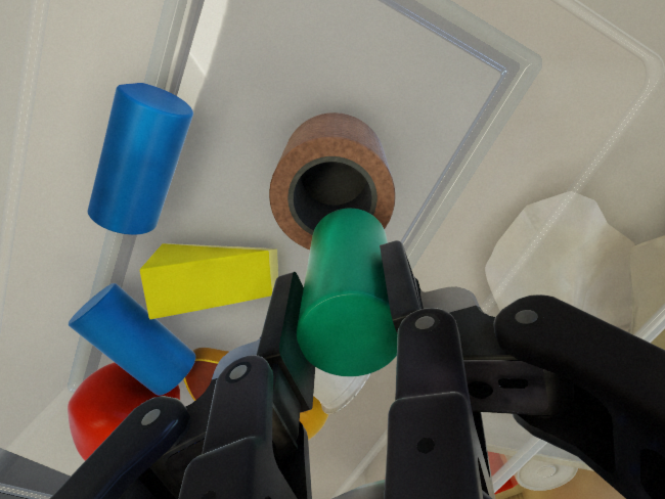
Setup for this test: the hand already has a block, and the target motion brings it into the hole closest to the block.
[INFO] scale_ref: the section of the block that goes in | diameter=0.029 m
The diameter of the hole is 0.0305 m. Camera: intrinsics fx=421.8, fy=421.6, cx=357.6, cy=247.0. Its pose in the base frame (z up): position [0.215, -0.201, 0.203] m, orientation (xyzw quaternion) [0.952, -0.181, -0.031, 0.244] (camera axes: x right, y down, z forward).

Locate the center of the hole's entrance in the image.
(332, 200)

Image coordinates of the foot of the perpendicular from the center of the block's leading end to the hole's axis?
(332, 206)

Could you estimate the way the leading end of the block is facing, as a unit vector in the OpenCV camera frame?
[-0.02, -0.46, 0.89]

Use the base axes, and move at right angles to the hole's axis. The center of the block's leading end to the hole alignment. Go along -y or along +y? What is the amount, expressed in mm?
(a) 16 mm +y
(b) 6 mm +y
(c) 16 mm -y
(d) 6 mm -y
a

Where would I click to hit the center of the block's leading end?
(349, 240)

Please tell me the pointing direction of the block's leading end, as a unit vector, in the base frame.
[0.00, -0.02, -1.00]

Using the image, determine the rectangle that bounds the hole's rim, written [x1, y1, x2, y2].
[293, 161, 371, 235]

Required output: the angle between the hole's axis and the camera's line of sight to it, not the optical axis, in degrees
22°

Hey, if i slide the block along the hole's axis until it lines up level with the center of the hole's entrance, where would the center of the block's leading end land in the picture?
(349, 233)

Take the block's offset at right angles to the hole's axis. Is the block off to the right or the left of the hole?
It's off to the right.

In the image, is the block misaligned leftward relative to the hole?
No

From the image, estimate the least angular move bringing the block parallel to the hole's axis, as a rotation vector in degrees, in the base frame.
[1, 0, 0]

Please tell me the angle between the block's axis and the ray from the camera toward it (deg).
26°

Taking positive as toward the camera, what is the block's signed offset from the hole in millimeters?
-14 mm

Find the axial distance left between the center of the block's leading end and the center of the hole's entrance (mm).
7 mm

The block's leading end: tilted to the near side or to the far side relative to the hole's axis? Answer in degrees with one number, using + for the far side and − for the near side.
1
